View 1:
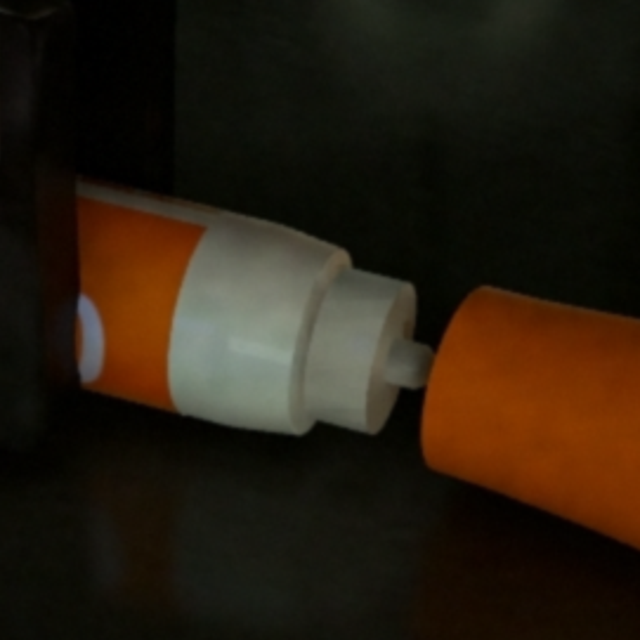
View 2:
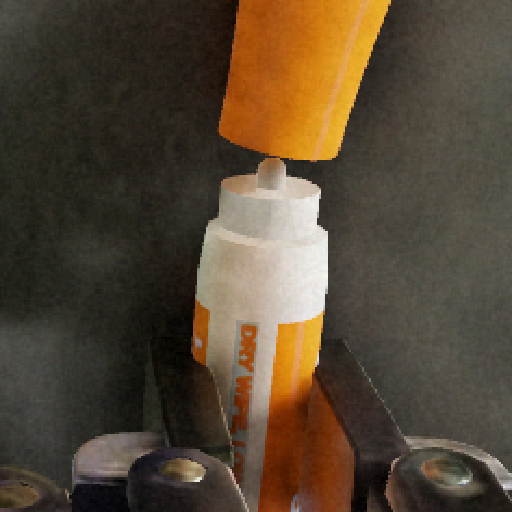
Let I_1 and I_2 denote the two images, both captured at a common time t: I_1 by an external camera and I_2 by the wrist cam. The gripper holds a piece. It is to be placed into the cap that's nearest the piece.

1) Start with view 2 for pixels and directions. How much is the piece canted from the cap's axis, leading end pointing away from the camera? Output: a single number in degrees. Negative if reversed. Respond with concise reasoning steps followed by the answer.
Leading end at (273, 157)
30 mm back along its center line: (252, 366)
If it were straight, that would be at (223, 359)
The difference has a component of 1.1 px toward the camera
At about 2.98 px/mm, that's 1.1 / 2.98 = 0.4 mm
Its tail end leans asin(0.4 / 30) = 1° that way, so its leading end points away from the camera
So: 1

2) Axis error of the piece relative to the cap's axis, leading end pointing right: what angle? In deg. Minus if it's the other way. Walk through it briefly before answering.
Leading end at (273, 157)
30 mm back along its center line: (252, 366)
If it were straight, that would be at (223, 359)
The difference has a component of 30.0 px right
At about 7.28 px/mm, that's 30.0 / 7.28 = 4.1 mm
Its tail end leans asin(4.1 / 30) = 8° that way, so its leading end points left
So: -8
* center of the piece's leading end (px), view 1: (436, 371)
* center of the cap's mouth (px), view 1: (461, 379)
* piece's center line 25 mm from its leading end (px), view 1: (153, 299)
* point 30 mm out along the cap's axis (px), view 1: (142, 286)
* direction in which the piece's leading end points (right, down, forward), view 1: [0.95, 0.27, -0.19]
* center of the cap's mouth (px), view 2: (277, 141)
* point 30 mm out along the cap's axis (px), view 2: (226, 345)
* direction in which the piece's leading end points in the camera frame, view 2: [0.01, -0.93, -0.37]
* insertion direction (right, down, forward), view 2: [0.14, -0.90, -0.41]
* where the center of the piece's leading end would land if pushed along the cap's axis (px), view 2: (277, 141)
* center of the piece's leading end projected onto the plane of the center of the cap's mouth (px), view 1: (461, 378)
